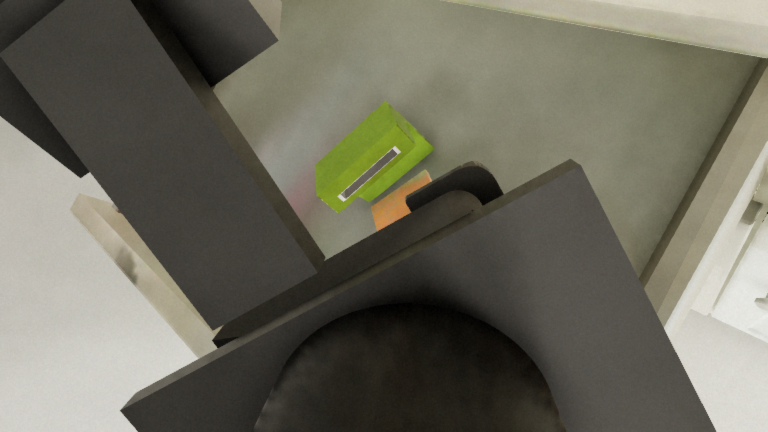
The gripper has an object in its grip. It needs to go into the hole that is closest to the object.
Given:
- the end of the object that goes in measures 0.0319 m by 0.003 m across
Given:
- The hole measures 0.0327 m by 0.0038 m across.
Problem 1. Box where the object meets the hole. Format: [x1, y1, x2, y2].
[310, 90, 500, 280]
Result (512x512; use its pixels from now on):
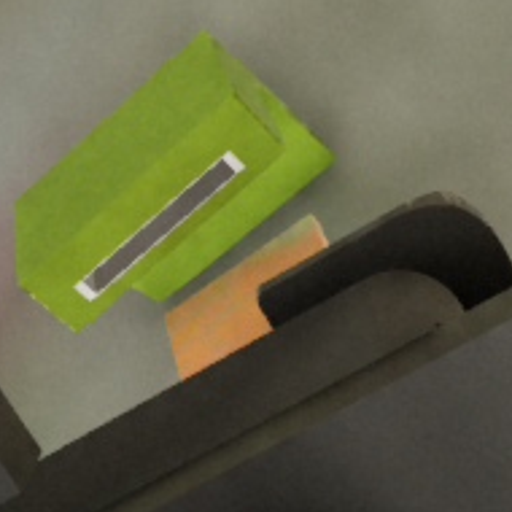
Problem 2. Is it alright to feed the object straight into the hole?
No. Swing the object's tail end 10° nearer to the camera, pivoting on its leading end. Roll it 3° anticlockwise, as seen from its tail end. Shift the object 11.2 mm to the left and 11.0 mm nearer to the camera. Then guide it straight in.
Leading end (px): (239, 269)
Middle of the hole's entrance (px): (158, 227)
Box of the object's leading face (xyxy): [163, 212, 318, 325]
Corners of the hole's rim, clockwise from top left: (81, 281), (222, 158), (236, 172), (96, 294)
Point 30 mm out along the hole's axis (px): (182, 317)
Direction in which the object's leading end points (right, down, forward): [-0.19, -0.66, 0.73]
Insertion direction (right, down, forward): [-0.15, -0.53, 0.84]
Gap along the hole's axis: 3.3 mm
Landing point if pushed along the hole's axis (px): (236, 261)
